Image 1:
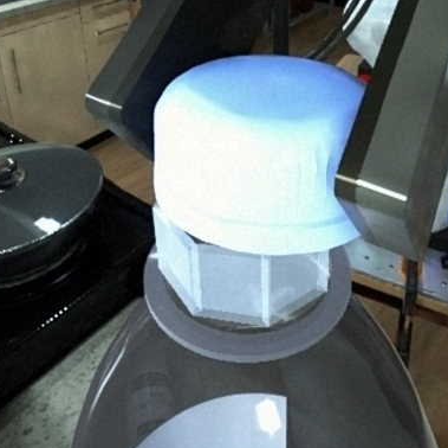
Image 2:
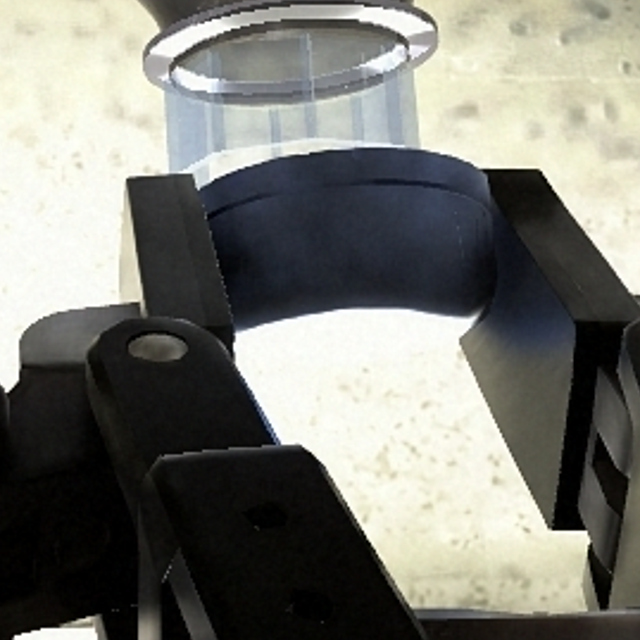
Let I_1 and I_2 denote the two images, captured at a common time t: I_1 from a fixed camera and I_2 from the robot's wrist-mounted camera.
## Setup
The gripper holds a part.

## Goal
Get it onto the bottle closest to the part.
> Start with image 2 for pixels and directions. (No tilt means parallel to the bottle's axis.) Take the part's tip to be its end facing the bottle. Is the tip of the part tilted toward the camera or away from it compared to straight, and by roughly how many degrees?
Away from the camera, 4°
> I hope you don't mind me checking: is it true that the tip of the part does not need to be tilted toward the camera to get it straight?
No
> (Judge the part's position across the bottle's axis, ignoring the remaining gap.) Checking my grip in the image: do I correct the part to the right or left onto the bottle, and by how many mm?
Left, 3.6 mm
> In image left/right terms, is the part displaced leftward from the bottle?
No
